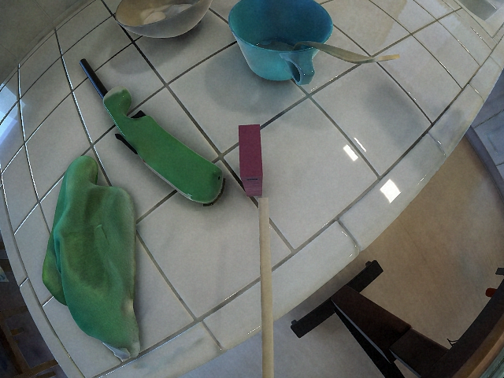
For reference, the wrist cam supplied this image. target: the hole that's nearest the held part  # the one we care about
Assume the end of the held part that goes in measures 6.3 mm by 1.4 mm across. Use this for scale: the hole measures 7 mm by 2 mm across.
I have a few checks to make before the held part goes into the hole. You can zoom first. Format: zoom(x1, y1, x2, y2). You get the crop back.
zoom(210, 160, 310, 260)
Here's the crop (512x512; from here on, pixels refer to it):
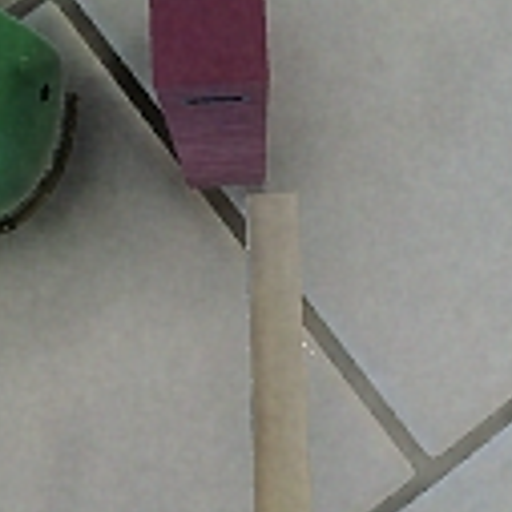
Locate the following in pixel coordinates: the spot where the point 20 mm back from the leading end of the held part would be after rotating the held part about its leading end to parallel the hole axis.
[279, 359]
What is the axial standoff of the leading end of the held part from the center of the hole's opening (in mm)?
12.2 mm
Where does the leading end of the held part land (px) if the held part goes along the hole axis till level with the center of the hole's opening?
[265, 98]
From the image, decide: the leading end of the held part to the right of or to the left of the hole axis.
right
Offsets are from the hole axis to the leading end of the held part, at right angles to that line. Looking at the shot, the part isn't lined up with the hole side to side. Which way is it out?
Right
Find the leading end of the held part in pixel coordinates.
[270, 195]
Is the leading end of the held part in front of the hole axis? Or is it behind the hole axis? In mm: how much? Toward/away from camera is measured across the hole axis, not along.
behind, 0.4 mm
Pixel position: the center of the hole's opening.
[214, 100]
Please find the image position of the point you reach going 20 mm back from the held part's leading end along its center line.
[276, 352]
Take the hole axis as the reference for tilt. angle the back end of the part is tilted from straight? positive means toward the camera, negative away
+16°
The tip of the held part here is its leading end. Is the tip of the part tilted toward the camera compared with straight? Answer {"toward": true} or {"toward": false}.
{"toward": false}
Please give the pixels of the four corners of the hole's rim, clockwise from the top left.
[186, 99], [243, 96], [243, 100], [187, 103]
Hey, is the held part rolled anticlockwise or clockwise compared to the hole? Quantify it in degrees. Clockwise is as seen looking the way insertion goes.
Hard to tell from this view: somewhere between 16° clockwise and 20° anticlockwise. I'd look again from closer, or from another side.
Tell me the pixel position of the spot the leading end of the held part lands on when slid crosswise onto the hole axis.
[219, 197]
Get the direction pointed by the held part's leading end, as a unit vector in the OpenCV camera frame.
[-0.02, -0.90, 0.44]
